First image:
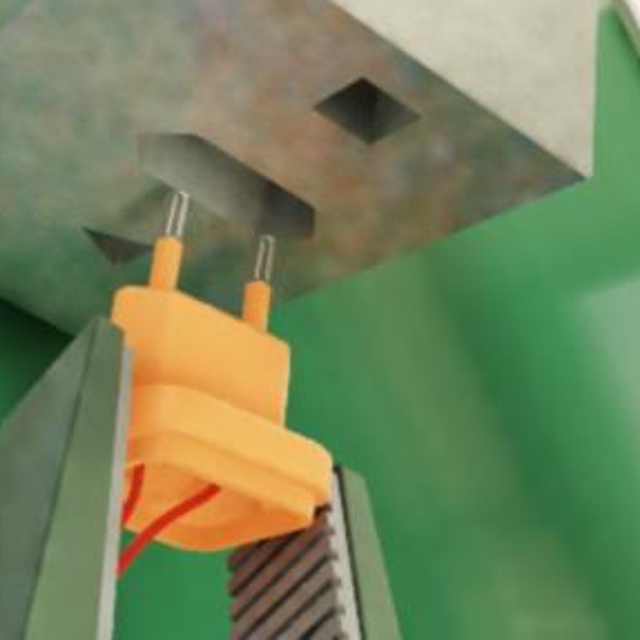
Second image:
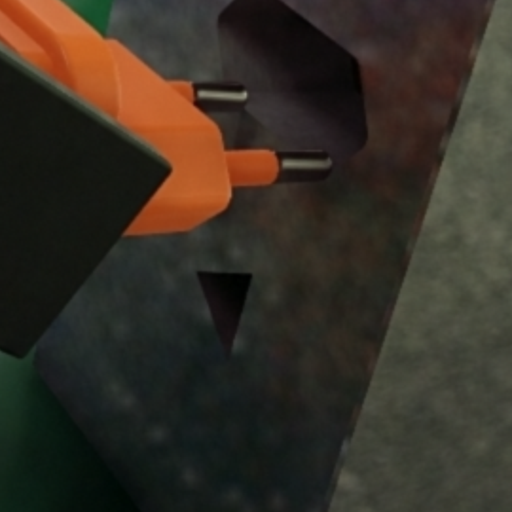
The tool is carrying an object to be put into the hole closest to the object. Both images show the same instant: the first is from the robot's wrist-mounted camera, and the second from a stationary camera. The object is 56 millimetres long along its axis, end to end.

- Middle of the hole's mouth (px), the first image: (227, 188)
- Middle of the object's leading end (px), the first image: (222, 216)
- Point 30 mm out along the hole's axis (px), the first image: (181, 364)
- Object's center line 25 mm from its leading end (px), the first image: (200, 363)
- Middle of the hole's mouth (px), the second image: (287, 76)
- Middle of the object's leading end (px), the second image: (282, 129)
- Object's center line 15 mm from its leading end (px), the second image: (184, 131)
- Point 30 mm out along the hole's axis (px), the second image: (67, 76)
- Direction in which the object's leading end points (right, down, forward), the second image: [0.72, -0.03, 0.69]
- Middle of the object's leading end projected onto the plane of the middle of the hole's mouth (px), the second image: (291, 129)
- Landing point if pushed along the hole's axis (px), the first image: (224, 209)
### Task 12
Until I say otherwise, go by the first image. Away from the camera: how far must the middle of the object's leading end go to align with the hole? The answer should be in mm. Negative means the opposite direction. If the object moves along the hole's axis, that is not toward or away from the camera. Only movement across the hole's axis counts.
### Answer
-7
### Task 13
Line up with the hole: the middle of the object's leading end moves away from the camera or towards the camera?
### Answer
Towards
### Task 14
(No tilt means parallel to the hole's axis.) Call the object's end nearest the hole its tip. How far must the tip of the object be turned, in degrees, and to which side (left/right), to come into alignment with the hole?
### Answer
5.3 degrees, right
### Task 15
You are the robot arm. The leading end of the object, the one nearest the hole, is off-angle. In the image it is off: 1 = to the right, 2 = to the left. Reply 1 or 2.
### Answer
2
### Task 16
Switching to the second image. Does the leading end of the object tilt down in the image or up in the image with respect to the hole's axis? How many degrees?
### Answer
0.3° down
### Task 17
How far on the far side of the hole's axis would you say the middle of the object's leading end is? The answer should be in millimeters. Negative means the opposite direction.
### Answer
-1
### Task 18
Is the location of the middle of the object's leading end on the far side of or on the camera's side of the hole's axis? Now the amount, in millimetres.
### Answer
1 mm to the camera's side
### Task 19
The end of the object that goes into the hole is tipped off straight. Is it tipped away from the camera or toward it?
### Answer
away
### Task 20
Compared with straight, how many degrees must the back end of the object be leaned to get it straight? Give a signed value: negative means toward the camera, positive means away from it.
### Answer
+5.3°
